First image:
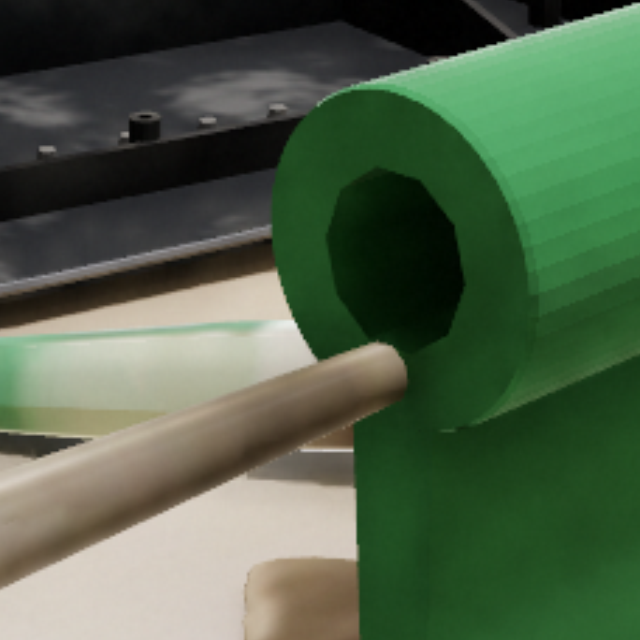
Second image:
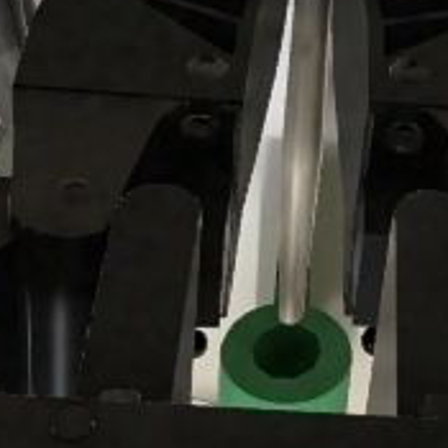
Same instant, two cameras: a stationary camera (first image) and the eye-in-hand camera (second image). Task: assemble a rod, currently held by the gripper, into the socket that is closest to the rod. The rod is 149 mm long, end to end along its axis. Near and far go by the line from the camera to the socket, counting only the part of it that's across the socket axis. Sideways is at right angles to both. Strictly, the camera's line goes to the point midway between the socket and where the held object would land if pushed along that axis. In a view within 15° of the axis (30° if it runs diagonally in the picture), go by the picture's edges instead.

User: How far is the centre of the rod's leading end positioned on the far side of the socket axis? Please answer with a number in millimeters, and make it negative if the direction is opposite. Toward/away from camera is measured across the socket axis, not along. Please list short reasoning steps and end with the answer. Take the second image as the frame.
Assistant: The second image: leading end at (290, 315), socket at (286, 350)
The first image: leading end at (383, 373), socket at (393, 260)
Let g be the gap along the axis, d the offset away from the second image's camera, and s the offset to the right in the second image
s ≈ 0.2 mm
In the second image it looks 5.8 mm out along the axis: 0.68 g + 0.74 d = 5.8
In the first image it looks 6.3 mm across the axis (down is positive): 0.87 d - 0.49 s = 6.3
Solving: g = 0.5 mm, d = 7.4 mm
Answer: +7.4

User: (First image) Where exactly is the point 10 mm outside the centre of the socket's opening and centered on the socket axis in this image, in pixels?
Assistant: (277, 302)

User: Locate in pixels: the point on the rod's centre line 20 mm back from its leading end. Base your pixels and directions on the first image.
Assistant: (144, 470)

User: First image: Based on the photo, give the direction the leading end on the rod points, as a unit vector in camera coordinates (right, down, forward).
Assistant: [0.74, -0.17, 0.65]

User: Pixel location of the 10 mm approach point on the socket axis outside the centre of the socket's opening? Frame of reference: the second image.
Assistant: (290, 306)

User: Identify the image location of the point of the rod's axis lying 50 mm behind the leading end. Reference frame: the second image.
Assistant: (307, 75)

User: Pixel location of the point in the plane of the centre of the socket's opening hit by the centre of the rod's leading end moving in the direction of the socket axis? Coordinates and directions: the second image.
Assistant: (290, 317)

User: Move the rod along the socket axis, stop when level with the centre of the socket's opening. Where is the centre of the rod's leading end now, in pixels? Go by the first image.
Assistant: (389, 371)
